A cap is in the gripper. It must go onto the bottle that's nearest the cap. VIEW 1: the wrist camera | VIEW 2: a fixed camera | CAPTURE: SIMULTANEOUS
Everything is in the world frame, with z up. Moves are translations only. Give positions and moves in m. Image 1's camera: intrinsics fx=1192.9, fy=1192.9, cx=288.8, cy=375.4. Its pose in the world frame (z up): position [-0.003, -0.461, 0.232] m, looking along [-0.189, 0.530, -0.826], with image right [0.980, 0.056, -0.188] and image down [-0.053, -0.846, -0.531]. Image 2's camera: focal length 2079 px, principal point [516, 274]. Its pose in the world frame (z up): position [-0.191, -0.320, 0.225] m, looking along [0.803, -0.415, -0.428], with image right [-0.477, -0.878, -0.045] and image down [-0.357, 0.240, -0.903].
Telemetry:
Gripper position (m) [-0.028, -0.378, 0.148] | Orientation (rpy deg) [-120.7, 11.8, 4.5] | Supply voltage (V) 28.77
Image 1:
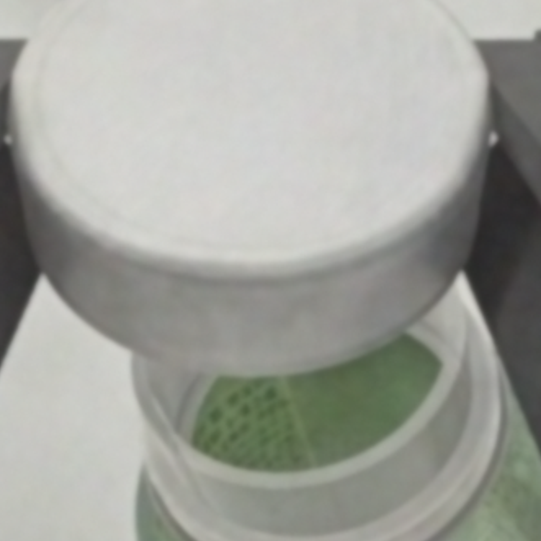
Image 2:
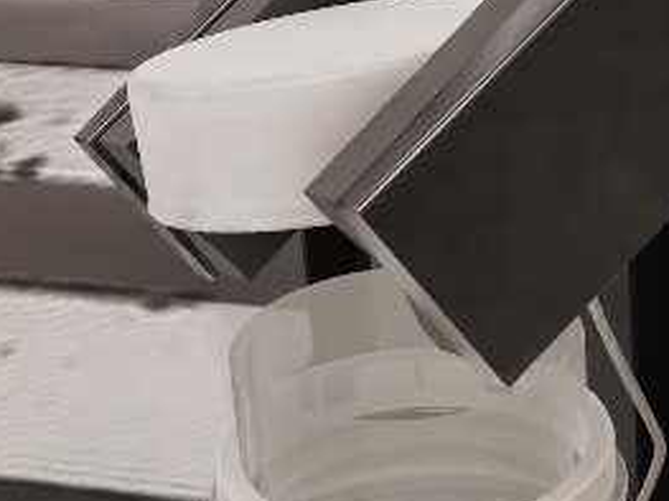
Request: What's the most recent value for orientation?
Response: [-120.7, 11.8, 4.5]
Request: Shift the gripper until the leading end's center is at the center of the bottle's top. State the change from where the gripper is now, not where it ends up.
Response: [0.000, -0.003, -0.019]
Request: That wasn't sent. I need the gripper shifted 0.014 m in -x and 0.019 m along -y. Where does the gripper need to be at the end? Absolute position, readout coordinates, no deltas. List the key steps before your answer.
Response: Now at [-0.028, -0.378, 0.148]
Move by [-0.014, -0.019, 0.000]
x: -0.028 - 0.014 = -0.042
y: -0.378 - 0.019 = -0.397
z: 0.148 + 0.000 = 0.148
Answer: [-0.042, -0.397, 0.148]
